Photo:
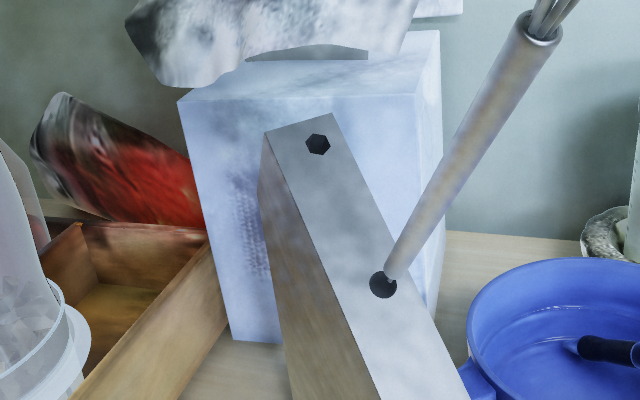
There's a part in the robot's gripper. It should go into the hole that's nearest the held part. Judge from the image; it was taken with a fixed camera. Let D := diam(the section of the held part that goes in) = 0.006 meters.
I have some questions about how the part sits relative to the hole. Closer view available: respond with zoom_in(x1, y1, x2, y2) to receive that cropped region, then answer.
zoom_in(330, 210, 430, 310)
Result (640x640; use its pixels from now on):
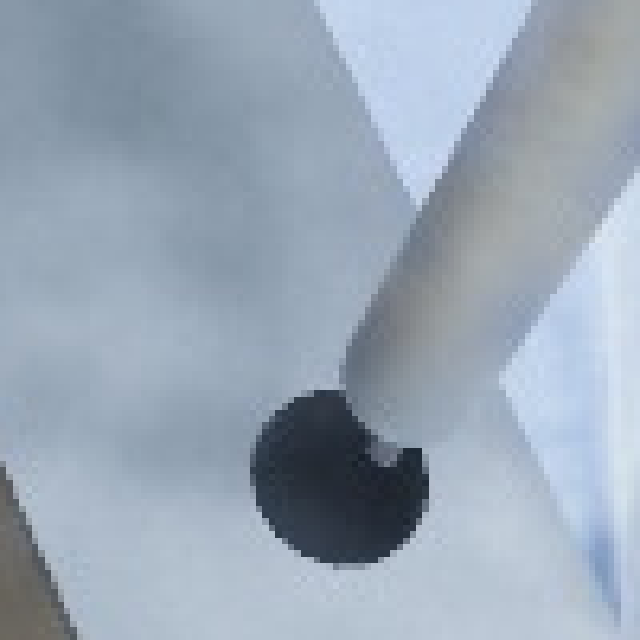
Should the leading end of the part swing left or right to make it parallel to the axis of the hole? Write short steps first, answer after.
Leading end at (386,420)
30 mm back along its center line: (544,158)
If it were straight, that would be at (594,175)
The difference has a component of 48.9 px left
At about 27.17 px/mm, that's 48.9 / 27.17 = 1.8 mm
Its tail end leans asin(1.8 / 30) = 3° that way, so its leading end points right
=> left
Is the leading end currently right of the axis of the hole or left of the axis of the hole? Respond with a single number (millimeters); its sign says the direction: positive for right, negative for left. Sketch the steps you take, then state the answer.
Leading end at (386,420), hole at (340,477)
Gap along the axis ≈ 8.3 mm
Pushed straight in, it lands at (340,474)
Its miss has a component of 0.1 px left
Scale that way ≈ 21.96 px/mm
Offset = 0.1 / 21.96 = 0.0 mm
=> 0.0
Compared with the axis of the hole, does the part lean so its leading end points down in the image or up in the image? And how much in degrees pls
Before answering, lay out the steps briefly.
Leading end at (386,420)
30 mm back along its center line: (544,158)
If it were straight, that would be at (594,175)
The difference has a component of 14.2 px up in the image
At about 26.33 px/mm, that's 14.2 / 26.33 = 0.5 mm
Its tail end leans asin(0.5 / 30) = 1° that way, so its leading end points down in the image
=> down, 1 deg
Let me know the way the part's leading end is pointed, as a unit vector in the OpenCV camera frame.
[-0.08, 0.42, 0.90]
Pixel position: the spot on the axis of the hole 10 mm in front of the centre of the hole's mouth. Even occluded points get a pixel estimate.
(396,411)
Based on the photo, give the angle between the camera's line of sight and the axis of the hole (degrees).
21 deg
